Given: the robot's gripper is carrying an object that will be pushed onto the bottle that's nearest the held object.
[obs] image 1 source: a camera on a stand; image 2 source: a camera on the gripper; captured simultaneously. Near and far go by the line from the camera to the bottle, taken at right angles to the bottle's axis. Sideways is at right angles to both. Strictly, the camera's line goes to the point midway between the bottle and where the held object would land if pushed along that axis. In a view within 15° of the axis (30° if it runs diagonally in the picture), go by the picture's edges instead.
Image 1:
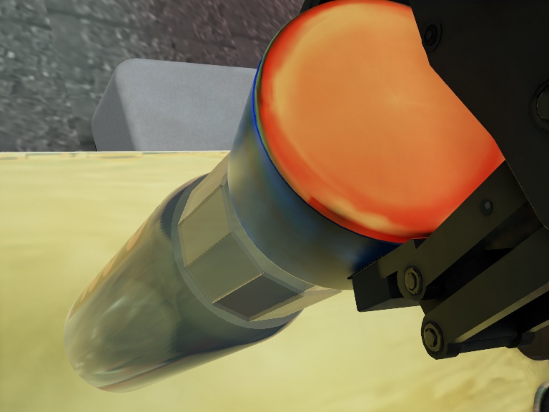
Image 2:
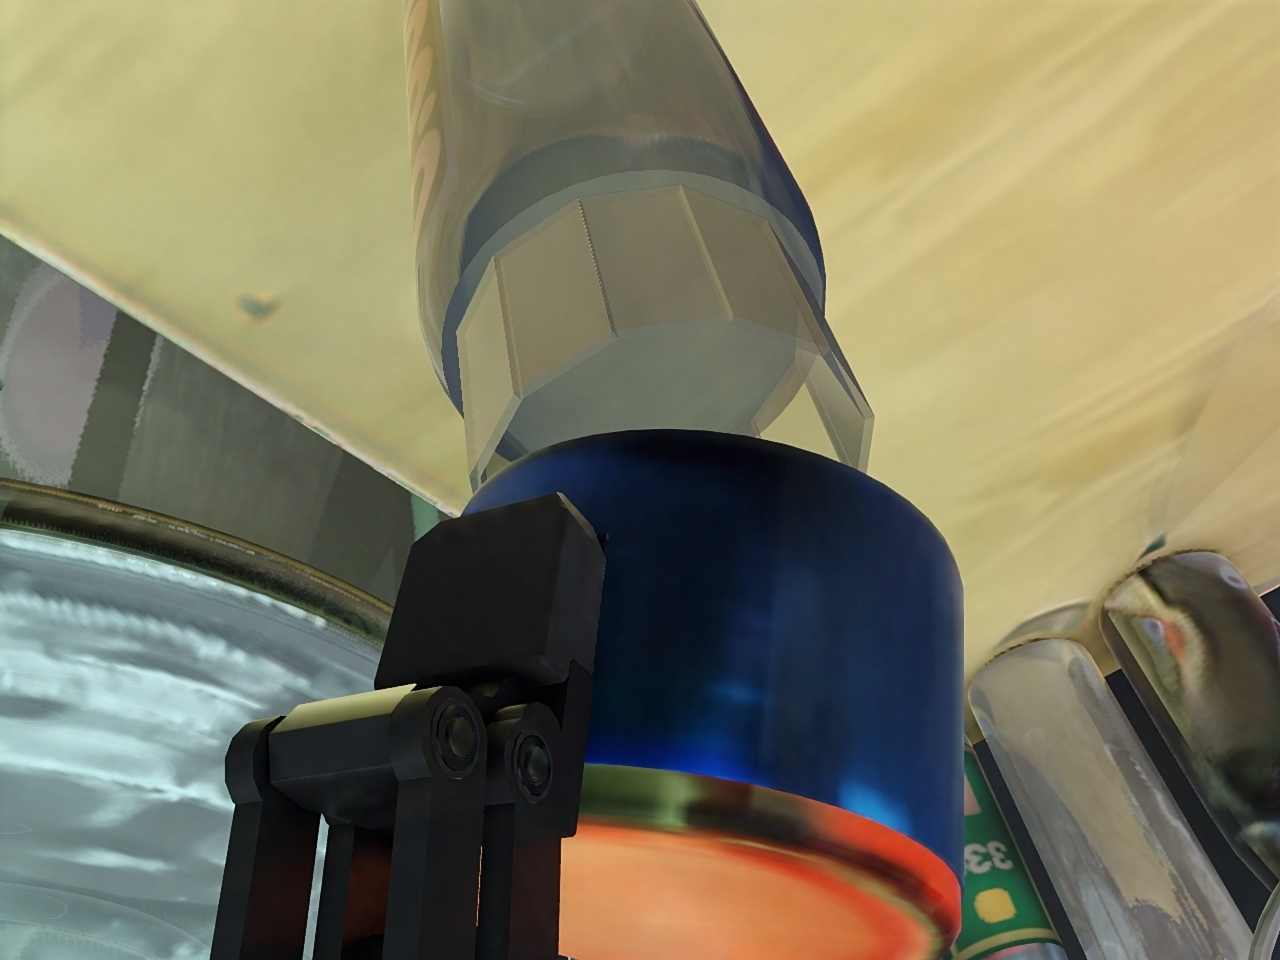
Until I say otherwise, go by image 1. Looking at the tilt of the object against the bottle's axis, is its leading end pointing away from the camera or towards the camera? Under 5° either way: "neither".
away

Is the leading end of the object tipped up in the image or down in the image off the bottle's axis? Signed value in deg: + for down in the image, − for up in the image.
10

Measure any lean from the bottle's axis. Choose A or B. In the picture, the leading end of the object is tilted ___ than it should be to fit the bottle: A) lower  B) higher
A

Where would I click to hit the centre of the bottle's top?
[301, 209]

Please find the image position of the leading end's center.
[335, 183]

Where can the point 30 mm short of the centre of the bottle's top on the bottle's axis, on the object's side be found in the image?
[365, 164]

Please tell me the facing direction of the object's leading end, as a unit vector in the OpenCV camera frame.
[-0.21, 0.39, 0.90]

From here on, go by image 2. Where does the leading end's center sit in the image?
[702, 582]

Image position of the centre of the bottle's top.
[677, 484]

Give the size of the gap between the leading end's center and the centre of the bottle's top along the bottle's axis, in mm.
17.9

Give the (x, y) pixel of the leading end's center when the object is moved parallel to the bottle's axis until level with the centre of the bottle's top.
[674, 484]

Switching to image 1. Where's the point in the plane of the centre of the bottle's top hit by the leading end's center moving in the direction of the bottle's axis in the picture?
[300, 208]
